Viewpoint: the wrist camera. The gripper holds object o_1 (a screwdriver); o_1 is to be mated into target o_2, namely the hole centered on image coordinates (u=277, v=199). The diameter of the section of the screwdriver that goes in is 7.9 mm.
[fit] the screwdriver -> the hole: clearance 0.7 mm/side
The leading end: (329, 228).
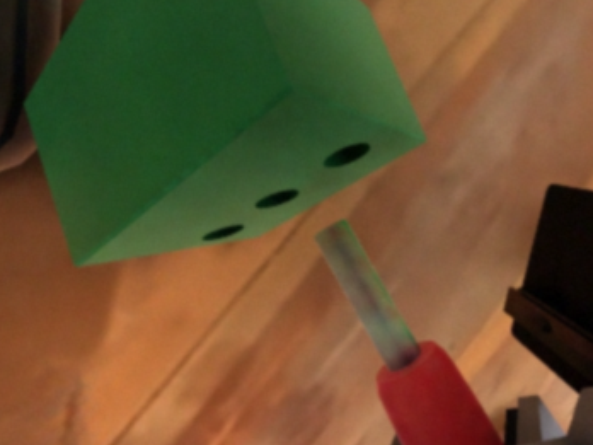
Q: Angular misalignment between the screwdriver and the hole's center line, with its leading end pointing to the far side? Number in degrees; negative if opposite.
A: 0
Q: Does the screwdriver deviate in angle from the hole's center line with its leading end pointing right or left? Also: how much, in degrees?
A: Left, 8°
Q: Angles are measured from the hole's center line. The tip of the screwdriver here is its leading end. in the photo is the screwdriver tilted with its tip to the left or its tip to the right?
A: left
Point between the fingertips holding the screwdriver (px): (477, 431)
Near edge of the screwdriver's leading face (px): (329, 225)
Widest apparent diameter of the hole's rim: 46 px
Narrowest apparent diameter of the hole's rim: 12 px
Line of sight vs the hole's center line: 74°
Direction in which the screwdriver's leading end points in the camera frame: [-0.50, -0.86, 0.06]
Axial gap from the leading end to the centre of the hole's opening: 9.7 mm
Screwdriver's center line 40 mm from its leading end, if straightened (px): (404, 415)
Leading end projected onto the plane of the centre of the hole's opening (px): (312, 185)
